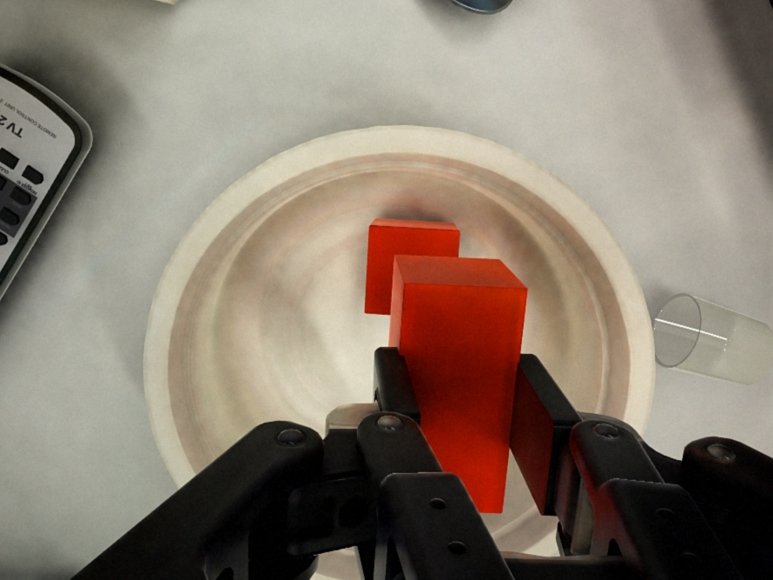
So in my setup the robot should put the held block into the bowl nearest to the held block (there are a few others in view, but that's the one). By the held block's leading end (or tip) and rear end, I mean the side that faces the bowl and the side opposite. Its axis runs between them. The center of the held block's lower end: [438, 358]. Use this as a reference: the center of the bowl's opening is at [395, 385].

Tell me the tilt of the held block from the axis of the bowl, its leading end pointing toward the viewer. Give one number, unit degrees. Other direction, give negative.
1
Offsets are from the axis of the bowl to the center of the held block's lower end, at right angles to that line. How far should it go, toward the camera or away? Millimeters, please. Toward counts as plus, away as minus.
-9 mm
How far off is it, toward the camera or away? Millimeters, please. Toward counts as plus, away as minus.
+9 mm
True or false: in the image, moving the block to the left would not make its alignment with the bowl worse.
True
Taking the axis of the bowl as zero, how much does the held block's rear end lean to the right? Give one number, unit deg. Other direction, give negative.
1
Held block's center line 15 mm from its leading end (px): [446, 380]
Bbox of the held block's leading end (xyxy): [380, 253, 499, 456]
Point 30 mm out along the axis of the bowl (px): [403, 432]
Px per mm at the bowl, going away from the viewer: 3.1
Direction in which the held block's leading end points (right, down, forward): [0.01, -0.22, 0.98]
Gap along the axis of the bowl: 9 mm
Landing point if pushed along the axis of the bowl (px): [434, 347]
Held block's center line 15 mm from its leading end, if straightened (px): [445, 379]
